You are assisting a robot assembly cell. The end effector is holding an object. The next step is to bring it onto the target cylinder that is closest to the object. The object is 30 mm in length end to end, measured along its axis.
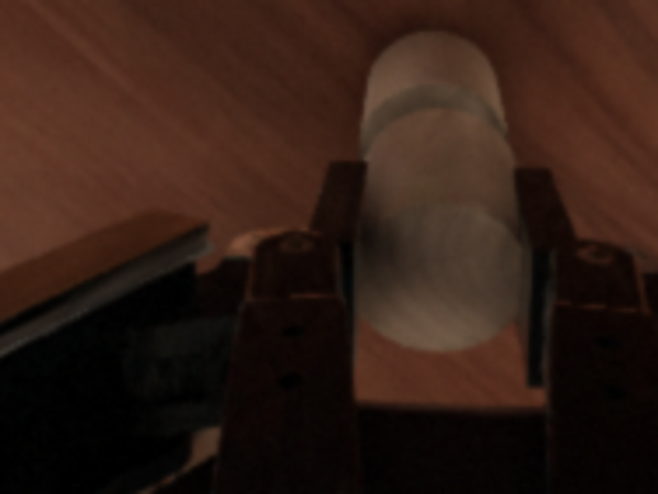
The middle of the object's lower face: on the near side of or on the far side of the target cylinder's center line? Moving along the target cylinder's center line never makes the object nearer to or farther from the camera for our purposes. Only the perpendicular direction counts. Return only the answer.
Far side
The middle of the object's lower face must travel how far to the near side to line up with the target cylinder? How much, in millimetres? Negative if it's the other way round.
2
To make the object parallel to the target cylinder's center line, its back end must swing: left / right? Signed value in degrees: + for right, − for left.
1
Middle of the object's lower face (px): (440,174)
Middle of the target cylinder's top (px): (434,152)
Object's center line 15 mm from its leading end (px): (440,222)
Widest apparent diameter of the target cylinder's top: 151 px
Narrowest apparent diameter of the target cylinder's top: 136 px
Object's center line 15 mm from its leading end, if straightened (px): (441,217)
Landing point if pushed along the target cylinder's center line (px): (439,163)
